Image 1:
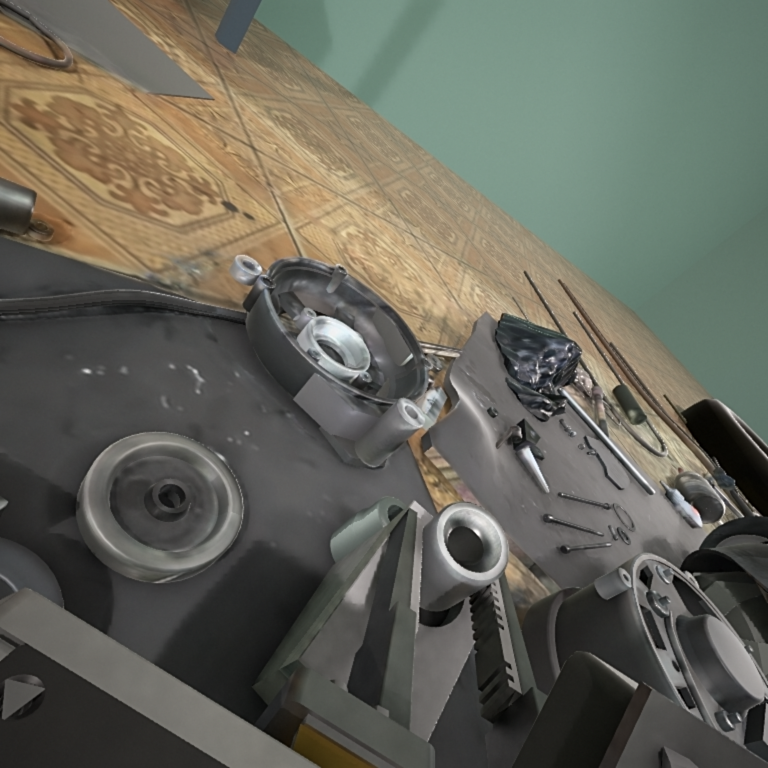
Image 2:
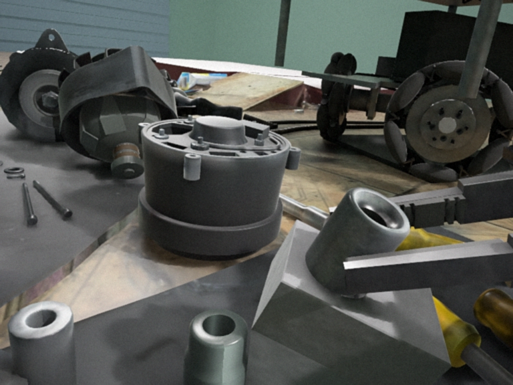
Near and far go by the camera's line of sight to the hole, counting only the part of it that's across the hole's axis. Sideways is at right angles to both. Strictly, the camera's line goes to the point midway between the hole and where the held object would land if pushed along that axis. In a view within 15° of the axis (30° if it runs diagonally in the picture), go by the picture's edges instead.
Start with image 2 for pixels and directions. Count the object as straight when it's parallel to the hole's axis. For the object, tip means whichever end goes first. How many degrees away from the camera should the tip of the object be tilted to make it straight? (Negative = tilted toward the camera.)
-3°

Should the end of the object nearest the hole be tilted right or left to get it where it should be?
right

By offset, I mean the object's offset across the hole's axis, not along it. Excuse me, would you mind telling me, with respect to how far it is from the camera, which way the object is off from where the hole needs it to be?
Too near the camera

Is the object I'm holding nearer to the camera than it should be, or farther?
It's nearer than it should be.

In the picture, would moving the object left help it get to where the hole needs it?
No

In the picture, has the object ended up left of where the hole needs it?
Yes
